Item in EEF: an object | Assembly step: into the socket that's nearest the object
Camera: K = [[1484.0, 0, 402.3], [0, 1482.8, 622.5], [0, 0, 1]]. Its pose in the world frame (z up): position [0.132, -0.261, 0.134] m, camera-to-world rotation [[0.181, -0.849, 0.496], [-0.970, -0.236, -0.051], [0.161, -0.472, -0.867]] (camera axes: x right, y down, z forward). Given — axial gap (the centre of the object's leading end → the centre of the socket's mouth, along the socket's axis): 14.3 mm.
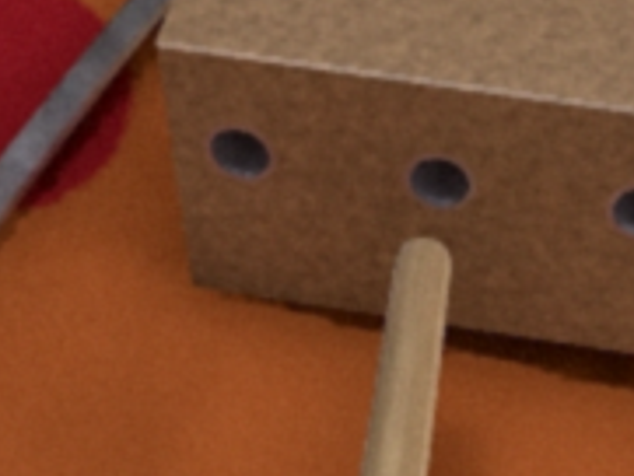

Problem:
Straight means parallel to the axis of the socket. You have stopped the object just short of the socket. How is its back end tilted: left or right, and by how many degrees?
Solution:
Right, 4°

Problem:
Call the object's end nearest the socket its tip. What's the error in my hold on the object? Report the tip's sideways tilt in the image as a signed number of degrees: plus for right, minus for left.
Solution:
-4°

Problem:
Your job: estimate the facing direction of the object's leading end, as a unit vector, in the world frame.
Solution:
[1.00, 0.07, -0.04]

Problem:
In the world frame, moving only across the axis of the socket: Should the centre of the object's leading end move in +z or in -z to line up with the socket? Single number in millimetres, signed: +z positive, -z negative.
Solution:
-4.7

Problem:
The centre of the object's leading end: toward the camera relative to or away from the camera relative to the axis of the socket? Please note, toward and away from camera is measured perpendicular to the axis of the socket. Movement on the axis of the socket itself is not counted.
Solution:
Toward

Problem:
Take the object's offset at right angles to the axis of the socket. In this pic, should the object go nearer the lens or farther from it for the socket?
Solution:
Farther

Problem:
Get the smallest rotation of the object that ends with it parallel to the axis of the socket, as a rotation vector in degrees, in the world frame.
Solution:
[0, -2, -4]

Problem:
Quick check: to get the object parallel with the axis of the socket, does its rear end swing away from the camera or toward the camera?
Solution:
Away

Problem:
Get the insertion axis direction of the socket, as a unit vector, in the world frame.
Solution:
[1.00, 0.00, 0.00]
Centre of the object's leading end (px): (424, 253)
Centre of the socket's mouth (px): (439, 182)
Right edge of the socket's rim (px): (469, 190)
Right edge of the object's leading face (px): (452, 258)
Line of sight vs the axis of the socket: 44°
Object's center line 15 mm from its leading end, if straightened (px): (395, 376)
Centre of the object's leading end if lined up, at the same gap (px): (414, 286)
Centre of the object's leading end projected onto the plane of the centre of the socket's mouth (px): (450, 148)
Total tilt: 4°
